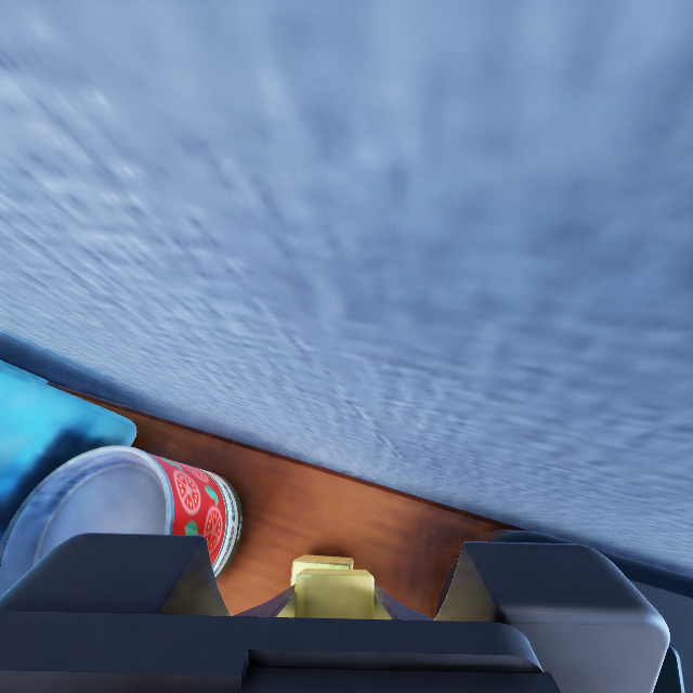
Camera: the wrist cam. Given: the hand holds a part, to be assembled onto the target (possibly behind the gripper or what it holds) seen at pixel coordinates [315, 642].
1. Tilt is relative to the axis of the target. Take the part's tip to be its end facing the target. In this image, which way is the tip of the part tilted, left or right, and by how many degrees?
Left, 5 degrees

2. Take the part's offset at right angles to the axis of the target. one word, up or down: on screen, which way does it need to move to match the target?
down

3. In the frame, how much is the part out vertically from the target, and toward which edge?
14.0 mm, toward the top edge

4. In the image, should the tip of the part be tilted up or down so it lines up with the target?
up

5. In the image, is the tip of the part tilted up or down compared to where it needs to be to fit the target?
down

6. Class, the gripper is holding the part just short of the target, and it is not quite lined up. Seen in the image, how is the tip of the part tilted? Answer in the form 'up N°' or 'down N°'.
down 3°

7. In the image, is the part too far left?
No

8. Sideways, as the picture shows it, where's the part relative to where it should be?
Too far right

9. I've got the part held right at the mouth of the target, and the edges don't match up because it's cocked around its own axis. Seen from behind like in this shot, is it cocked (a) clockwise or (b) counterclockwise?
b

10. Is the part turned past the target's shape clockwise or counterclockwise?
counterclockwise
